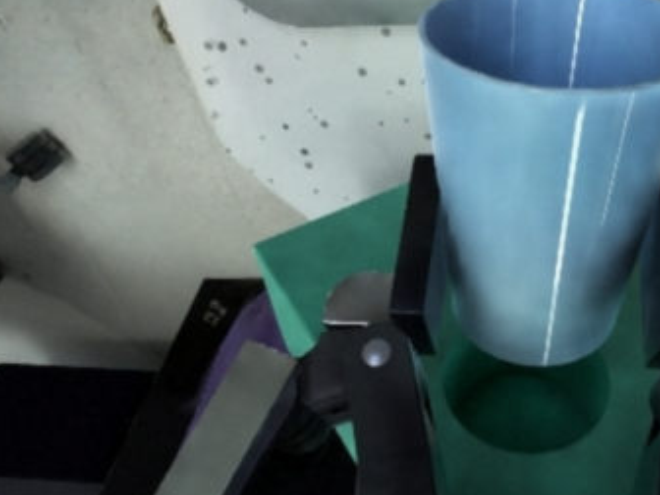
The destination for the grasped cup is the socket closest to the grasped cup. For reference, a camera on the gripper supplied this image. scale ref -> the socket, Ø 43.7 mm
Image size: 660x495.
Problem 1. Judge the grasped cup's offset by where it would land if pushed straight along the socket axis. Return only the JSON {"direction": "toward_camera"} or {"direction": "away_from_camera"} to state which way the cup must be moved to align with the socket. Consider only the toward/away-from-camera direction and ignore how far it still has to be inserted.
{"direction": "toward_camera"}
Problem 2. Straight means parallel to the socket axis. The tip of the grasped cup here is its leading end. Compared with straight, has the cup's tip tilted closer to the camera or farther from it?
Closer to the camera.
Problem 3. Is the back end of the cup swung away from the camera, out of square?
Yes
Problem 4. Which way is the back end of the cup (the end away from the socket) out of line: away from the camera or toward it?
Away from the camera
